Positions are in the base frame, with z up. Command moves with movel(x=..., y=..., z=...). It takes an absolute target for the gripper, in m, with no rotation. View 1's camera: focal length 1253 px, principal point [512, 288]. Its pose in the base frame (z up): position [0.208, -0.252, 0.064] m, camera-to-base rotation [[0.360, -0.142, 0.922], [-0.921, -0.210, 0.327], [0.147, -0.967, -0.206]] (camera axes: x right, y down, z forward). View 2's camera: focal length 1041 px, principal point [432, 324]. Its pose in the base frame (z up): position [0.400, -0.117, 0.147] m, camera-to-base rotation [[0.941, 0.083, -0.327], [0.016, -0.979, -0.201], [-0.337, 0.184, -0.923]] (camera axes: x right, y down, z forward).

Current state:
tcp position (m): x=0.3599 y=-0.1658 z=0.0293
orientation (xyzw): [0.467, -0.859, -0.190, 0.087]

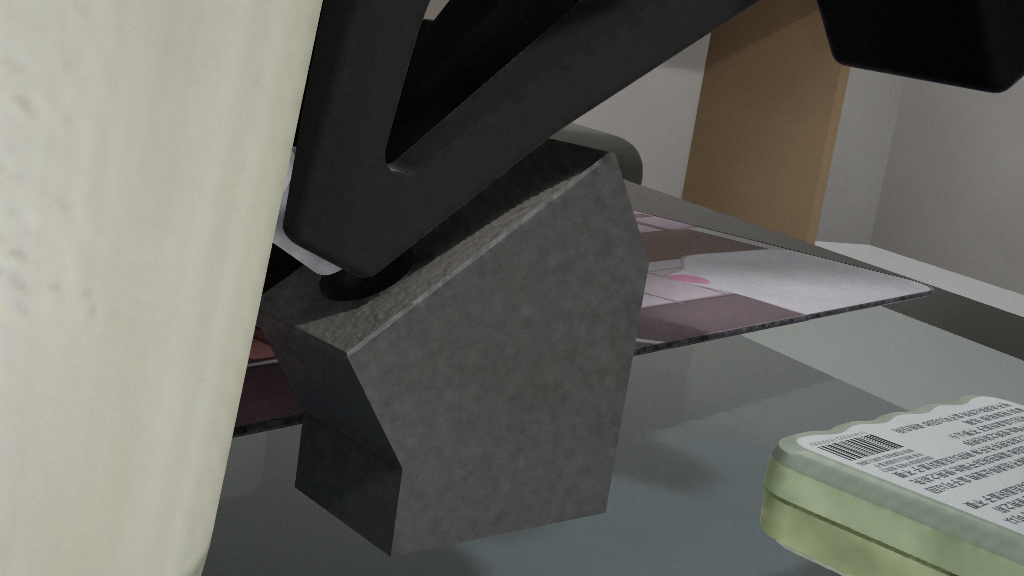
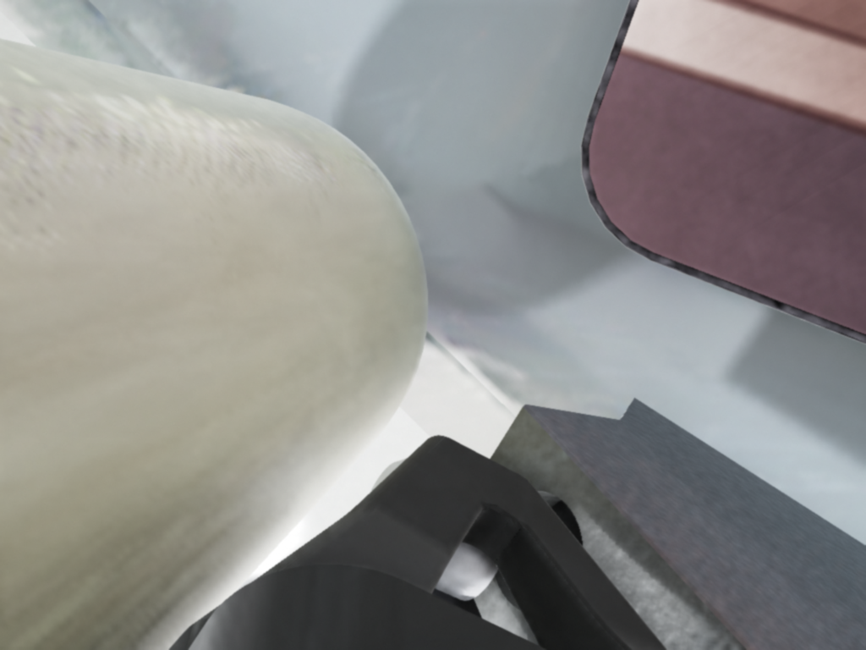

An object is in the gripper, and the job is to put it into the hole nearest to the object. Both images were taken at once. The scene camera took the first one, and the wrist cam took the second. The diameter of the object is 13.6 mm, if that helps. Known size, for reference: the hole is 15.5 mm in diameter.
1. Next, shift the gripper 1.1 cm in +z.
movel(x=0.3599, y=-0.1658, z=0.0403)

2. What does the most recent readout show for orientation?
[0.467, -0.859, -0.190, 0.087]
